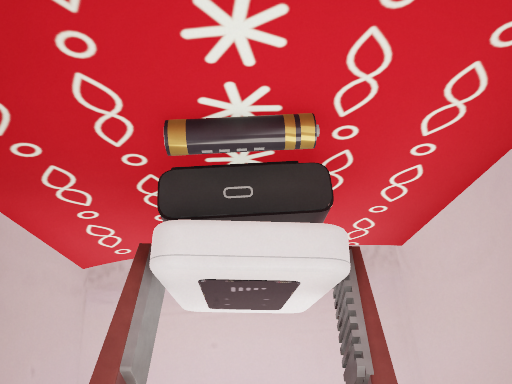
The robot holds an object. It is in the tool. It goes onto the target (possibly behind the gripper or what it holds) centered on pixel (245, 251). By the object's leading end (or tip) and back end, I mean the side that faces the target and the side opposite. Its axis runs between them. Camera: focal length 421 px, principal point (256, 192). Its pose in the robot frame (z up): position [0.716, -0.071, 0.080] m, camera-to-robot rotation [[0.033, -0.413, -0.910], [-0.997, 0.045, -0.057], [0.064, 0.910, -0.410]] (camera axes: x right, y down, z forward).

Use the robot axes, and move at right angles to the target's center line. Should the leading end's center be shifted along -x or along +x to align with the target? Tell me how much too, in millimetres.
3 mm -x
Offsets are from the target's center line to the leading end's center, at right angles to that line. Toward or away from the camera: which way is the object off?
Toward the camera
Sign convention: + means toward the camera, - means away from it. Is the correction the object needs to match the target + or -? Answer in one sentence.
The correction is -.
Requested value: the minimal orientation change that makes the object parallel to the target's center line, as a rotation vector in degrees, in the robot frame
[4, 1, 0]
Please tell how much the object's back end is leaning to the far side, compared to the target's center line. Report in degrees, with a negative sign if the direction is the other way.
1
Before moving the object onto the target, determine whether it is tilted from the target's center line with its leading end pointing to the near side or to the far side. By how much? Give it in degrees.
1 degree to the near side
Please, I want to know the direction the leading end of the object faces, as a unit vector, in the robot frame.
[0.03, -0.07, -1.00]
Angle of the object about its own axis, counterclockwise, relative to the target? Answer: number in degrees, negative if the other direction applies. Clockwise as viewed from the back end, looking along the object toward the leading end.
-1
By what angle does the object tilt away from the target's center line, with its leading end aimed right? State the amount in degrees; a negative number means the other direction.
4
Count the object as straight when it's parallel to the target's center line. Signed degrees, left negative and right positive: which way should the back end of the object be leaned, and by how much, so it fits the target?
+4°
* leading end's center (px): (247, 260)
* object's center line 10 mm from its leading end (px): (247, 286)
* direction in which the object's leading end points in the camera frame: [0.01, -0.92, 0.39]
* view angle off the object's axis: 76 degrees
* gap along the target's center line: 5 mm
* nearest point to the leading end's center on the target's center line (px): (245, 262)
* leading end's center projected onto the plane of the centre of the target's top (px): (246, 248)
